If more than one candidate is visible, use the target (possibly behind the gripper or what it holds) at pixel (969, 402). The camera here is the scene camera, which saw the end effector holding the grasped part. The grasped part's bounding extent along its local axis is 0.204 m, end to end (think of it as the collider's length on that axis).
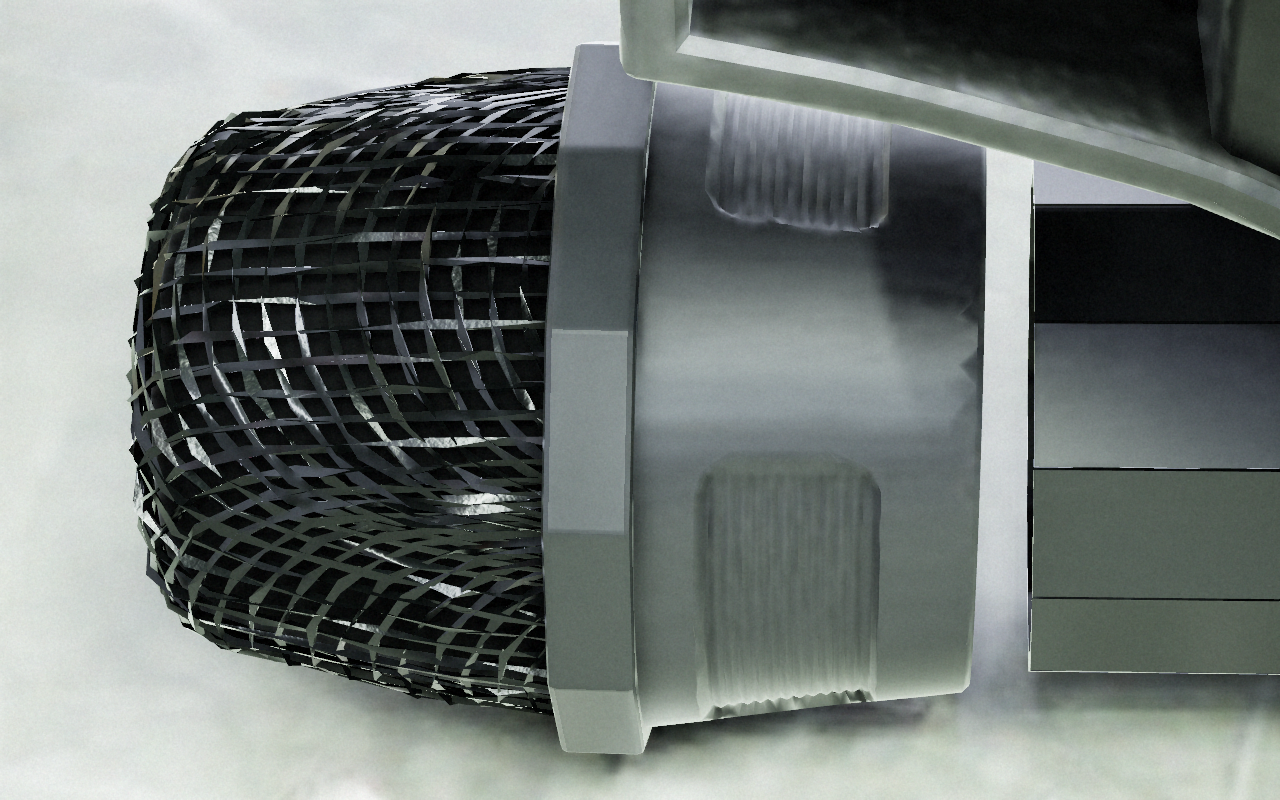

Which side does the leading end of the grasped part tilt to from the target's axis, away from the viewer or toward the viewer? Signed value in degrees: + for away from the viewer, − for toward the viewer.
1
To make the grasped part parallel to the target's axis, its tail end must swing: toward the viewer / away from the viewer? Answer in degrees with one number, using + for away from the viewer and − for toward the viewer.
1
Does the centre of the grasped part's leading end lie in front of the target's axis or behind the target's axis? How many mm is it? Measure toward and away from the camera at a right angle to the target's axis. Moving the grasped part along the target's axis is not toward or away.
Unclear from this view: probably between 1.0 mm in front and 15.0 mm behind. I'd look again from closer, or from another side.
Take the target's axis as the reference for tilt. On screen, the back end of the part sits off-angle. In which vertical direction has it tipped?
Up
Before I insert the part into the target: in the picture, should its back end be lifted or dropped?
Dropped
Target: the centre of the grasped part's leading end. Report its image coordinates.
[1026, 414]
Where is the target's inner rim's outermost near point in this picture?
[975, 402]
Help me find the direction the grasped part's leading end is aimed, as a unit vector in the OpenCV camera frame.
[-1.00, 0.01, 0.08]
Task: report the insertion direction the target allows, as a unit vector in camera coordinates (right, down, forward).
[-1.00, -0.03, 0.07]
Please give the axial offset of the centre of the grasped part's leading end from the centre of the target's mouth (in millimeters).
4.2 mm
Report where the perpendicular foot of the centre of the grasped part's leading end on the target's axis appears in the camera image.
[1028, 404]
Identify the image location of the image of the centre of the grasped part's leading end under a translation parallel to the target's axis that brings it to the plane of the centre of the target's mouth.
[968, 412]
